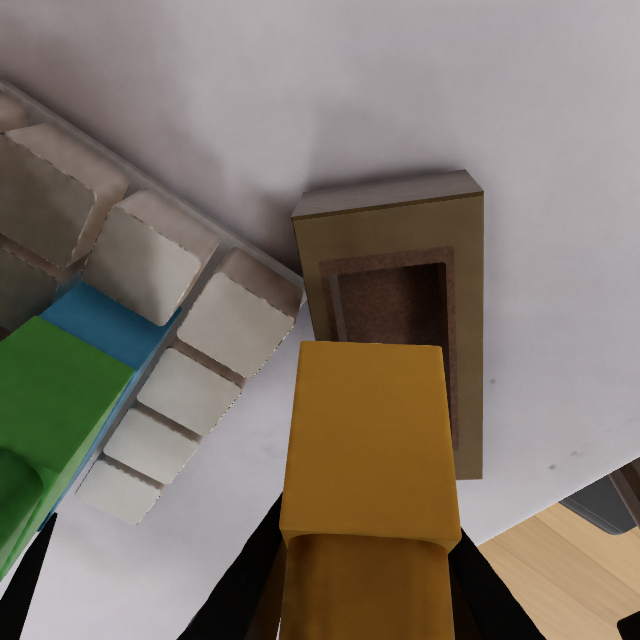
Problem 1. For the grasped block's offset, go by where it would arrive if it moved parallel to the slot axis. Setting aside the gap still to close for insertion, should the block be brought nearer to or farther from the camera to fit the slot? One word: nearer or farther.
farther
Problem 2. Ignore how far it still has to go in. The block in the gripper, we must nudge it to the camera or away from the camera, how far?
Away from the camera, 1.7 mm.
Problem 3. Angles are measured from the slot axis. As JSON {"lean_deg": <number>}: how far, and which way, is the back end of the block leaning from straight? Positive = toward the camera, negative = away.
{"lean_deg": -23}
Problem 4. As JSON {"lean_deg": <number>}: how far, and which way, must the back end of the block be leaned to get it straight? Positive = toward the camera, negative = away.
{"lean_deg": 23}
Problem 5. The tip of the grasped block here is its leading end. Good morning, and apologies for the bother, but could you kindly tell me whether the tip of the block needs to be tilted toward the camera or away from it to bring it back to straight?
Away
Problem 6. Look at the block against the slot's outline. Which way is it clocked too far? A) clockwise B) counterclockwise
A
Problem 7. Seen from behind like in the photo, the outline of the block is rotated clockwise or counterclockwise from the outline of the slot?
clockwise
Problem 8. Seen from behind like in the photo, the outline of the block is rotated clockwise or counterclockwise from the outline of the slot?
clockwise
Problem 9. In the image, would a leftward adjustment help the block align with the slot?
No
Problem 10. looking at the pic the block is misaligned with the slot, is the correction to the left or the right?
to the right
